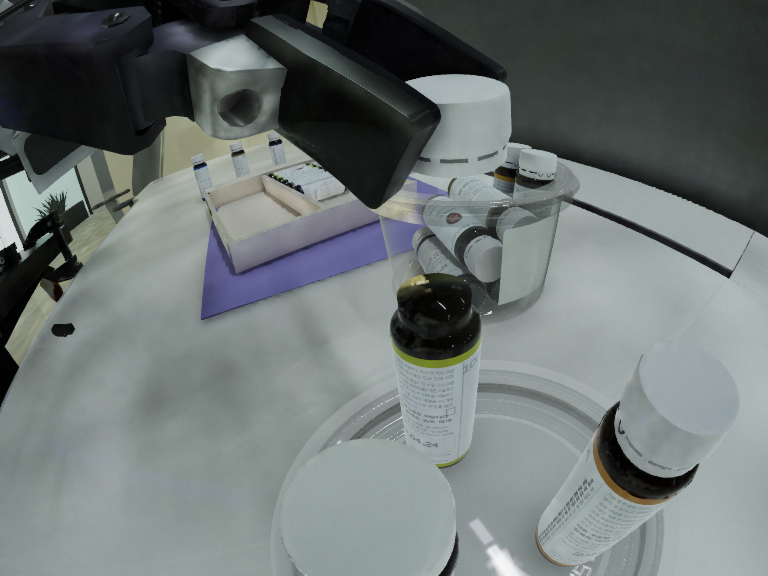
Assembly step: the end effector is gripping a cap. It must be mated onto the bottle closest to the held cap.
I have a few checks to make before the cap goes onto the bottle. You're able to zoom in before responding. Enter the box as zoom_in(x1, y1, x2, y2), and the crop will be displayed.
zoom_in(290, 50, 630, 390)
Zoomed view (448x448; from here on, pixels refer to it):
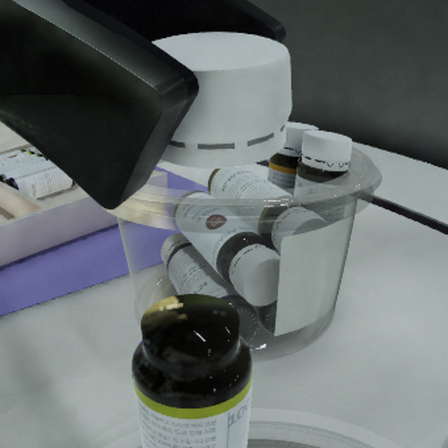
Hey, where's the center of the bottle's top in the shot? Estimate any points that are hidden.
(189, 319)
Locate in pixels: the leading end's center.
(214, 135)
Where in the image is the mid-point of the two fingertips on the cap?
(207, 112)
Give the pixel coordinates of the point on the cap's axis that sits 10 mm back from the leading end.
(210, 71)
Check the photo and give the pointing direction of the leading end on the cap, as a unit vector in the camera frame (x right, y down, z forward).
[0.15, 0.68, 0.72]
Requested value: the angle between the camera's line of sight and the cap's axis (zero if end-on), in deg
65 degrees
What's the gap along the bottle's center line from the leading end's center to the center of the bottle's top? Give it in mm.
33.6 mm
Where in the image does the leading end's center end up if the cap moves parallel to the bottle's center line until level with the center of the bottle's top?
(221, 325)
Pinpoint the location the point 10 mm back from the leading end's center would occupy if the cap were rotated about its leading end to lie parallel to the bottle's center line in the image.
(209, 68)
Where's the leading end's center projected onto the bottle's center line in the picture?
(176, 135)
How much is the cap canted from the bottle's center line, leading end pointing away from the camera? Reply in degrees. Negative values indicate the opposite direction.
+13
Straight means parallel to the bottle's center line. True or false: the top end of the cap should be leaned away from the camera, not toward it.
True
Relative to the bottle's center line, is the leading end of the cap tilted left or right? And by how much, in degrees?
0 degrees
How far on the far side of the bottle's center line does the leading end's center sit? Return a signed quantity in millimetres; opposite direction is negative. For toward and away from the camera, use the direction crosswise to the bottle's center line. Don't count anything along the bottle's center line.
-2.2
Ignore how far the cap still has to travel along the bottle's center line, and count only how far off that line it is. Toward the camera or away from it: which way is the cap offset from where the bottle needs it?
Toward
